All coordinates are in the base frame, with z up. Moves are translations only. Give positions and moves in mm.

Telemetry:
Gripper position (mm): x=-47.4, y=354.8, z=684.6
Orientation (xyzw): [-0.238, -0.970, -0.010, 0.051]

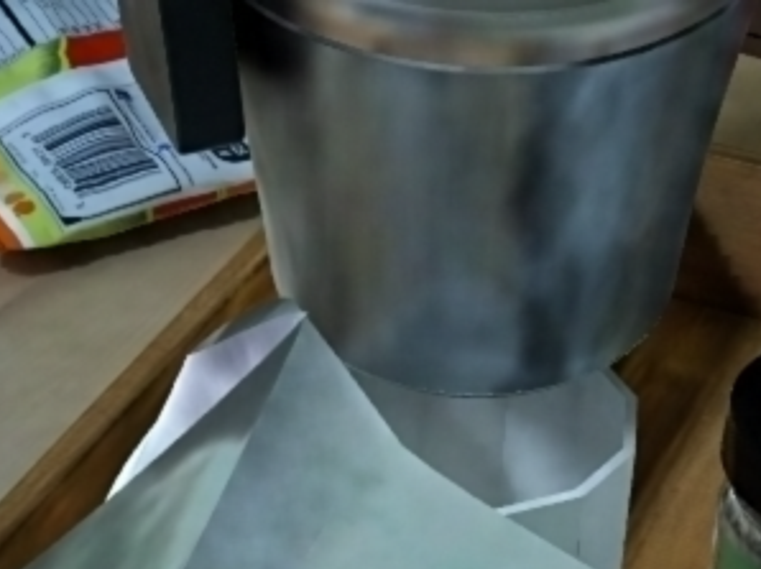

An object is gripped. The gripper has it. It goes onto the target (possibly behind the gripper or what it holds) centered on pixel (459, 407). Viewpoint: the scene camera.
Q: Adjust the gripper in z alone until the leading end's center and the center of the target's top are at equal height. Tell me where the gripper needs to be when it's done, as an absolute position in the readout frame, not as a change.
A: x=-47.4, y=354.8, z=673.0

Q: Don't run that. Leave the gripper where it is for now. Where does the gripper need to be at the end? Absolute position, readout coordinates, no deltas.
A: x=-47.4, y=354.8, z=684.6
